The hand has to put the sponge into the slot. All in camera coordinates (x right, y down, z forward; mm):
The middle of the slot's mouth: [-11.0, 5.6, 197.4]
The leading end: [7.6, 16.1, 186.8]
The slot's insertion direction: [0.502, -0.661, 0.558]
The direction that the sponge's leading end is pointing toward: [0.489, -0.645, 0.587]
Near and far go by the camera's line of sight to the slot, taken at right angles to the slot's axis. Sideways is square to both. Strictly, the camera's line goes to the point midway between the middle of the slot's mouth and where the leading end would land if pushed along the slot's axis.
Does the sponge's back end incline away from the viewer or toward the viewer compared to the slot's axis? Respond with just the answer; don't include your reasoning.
Toward
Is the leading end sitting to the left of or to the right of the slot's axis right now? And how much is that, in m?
Right, 0.0215 m
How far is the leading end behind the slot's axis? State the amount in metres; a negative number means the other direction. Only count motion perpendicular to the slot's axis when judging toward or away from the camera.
-0.0098
